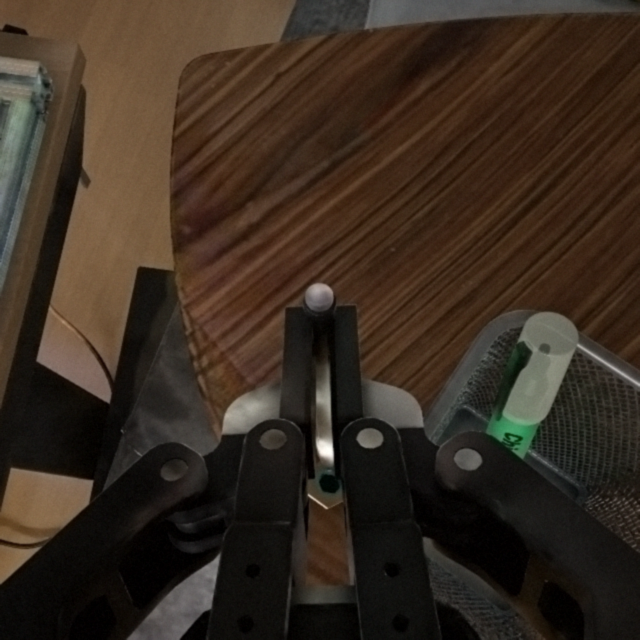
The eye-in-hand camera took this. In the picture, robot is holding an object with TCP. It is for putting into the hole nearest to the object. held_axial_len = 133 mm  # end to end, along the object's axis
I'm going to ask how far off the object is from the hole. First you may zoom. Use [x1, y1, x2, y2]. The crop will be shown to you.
[280, 440, 380, 540]
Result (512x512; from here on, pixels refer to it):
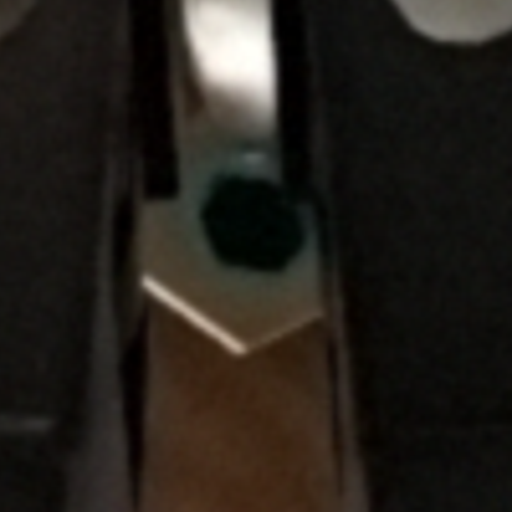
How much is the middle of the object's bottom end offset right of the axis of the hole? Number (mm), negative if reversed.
-0.4
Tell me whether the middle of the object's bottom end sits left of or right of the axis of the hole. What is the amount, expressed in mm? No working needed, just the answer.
Left, 0.4 mm
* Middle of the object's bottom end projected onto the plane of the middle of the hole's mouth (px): (251, 145)
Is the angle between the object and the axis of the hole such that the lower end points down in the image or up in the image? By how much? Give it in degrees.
Down, 14°
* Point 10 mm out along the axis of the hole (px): (260, 207)
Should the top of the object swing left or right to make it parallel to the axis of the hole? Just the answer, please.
Right
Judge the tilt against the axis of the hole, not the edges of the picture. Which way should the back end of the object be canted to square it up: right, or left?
It should be canted right.
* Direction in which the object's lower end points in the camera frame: [0.03, 0.48, 0.88]
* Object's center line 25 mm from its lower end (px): (245, 39)
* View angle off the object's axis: 17°
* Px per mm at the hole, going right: 13.1
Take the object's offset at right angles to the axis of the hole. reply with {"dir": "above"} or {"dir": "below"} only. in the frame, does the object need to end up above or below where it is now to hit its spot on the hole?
{"dir": "below"}
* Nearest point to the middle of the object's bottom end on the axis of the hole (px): (257, 212)
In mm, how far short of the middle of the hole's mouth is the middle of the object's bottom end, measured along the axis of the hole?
Unclear when looking along the axis: roughly 0 to 20 mm. A look from the side would settle it.
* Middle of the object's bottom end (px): (251, 145)
